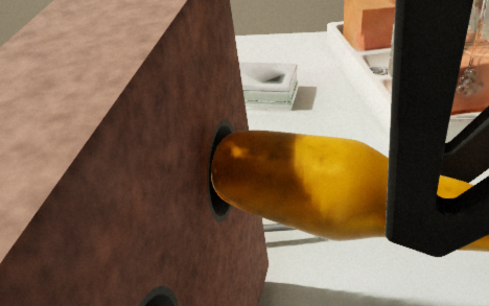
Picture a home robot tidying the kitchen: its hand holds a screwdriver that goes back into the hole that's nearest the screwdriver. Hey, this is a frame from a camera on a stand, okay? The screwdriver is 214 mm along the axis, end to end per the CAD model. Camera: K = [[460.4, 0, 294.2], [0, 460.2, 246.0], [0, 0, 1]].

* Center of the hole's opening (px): [224, 171]
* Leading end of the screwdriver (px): [215, 162]
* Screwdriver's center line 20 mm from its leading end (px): [292, 179]
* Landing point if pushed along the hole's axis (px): [209, 162]
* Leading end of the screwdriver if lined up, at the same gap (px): [229, 172]
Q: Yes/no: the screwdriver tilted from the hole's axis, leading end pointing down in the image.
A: No
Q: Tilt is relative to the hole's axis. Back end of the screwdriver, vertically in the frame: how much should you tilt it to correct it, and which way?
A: 8°, up
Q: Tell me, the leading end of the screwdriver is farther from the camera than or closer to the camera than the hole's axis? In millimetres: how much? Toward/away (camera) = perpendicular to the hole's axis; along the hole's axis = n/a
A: 13.0 mm closer
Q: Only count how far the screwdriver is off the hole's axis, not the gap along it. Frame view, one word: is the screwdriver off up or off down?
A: up
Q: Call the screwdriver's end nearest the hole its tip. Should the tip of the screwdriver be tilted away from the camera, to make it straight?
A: Yes
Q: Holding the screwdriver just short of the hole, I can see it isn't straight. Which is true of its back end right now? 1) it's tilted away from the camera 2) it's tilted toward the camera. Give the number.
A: 1
